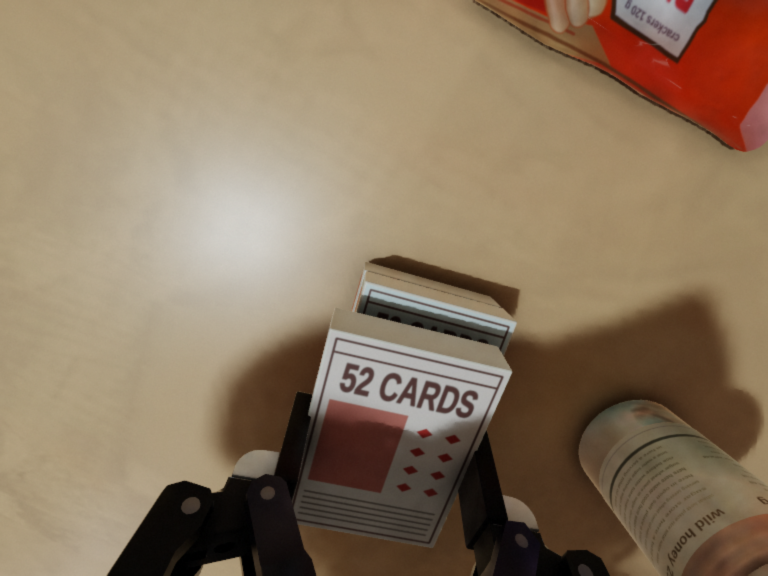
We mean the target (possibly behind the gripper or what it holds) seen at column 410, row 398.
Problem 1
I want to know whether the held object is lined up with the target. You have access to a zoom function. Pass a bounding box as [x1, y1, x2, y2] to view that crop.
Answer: [100, 106, 570, 576]
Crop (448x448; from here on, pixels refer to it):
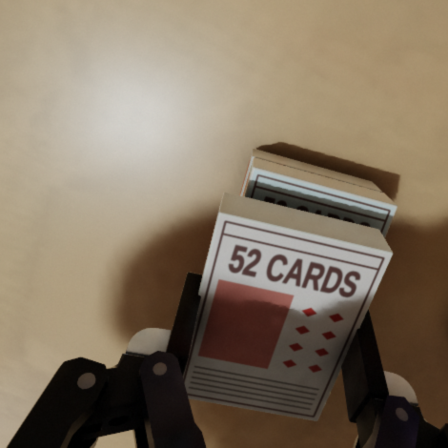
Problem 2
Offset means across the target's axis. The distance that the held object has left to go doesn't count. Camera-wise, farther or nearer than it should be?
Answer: Farther
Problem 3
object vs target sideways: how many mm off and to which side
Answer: 11.0 mm, left
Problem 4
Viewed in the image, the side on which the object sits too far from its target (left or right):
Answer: Left
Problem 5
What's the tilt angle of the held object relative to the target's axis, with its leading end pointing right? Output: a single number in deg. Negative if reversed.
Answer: +1
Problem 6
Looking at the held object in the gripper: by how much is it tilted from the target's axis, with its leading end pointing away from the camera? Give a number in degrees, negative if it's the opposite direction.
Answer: -5
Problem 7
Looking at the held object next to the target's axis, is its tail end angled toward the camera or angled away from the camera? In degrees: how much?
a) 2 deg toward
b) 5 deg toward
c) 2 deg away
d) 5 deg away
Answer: d
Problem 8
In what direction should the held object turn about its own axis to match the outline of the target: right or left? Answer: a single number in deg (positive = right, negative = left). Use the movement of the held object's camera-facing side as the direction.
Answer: +1
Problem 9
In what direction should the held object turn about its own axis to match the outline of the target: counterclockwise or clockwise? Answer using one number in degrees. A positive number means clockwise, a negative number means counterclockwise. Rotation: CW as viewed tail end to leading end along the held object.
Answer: +1
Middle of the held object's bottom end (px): (273, 299)
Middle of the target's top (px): (295, 278)
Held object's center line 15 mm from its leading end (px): (274, 324)
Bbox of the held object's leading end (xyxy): [180, 191, 379, 386]
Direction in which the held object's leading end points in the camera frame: [-0.02, -0.35, 0.94]
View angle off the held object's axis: 39 deg
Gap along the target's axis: 6.5 mm
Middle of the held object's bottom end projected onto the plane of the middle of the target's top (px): (272, 291)
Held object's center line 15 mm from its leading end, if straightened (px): (274, 321)
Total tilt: 5 deg
